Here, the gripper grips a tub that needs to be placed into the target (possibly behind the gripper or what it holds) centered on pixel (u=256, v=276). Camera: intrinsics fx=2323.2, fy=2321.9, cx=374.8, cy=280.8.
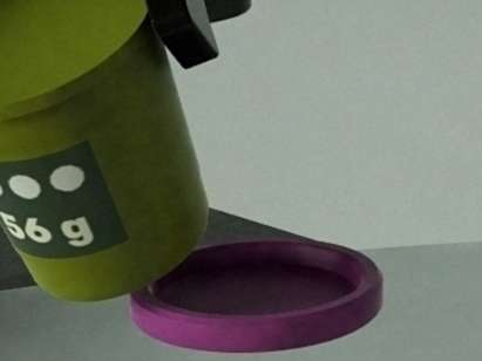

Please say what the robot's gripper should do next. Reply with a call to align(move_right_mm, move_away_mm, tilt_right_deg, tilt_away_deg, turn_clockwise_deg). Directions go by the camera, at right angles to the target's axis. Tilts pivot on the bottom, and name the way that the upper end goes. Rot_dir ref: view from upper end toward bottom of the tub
align(25.7, 1.8, 18, 17, 0)

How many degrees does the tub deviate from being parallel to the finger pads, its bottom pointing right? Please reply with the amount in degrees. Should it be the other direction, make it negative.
0

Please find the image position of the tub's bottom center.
[122, 241]

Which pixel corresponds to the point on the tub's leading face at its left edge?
[33, 270]

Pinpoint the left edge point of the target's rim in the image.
[148, 283]

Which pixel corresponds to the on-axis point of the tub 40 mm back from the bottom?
[42, 75]

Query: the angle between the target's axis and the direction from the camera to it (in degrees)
71°

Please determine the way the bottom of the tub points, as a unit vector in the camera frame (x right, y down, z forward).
[0.30, 0.75, 0.59]

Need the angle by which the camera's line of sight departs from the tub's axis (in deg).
58°

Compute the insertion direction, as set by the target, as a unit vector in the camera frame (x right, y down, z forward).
[0.03, 0.94, 0.34]

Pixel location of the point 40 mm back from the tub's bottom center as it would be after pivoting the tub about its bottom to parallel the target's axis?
[107, 40]

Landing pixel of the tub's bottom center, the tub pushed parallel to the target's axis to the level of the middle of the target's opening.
[125, 287]

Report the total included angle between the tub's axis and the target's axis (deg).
24°
